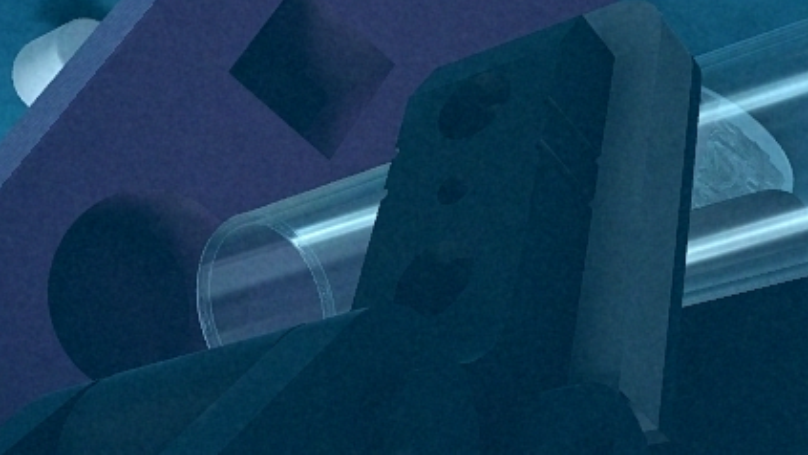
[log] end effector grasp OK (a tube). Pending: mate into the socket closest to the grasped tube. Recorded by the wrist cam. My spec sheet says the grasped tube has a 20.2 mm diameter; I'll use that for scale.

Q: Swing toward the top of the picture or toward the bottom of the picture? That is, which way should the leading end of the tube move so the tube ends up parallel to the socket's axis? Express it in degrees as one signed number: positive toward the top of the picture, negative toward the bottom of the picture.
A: 1

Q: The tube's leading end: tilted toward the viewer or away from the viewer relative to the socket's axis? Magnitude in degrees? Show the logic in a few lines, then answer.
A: If it were straight, the tube would be seen about 26° from end-on
It's seen about 49° from end-on
Its rear end leans 49 - 26 = 23° away from the viewer, so its leading end points toward the viewer
Final answer: 23° toward

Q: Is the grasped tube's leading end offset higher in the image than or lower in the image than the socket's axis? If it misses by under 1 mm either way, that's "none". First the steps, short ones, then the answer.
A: Leading end at [265, 309], socket at [152, 292]
Gap along the axis ≈ 28.8 mm
Pushed straight in, it lands at [161, 334]
Its miss has a component of 43.7 px toward the bottom of the picture
Scale that way ≈ 8.43 px/mm
Offset = 43.7 / 8.43 = 5.2 mm
Final answer: lower
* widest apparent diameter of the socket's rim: 211 px
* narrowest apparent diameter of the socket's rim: 200 px
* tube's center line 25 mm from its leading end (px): [462, 250]
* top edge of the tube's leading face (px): [238, 214]
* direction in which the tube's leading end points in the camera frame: [-0.81, 0.29, 0.50]
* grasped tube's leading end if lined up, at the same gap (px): [253, 259]
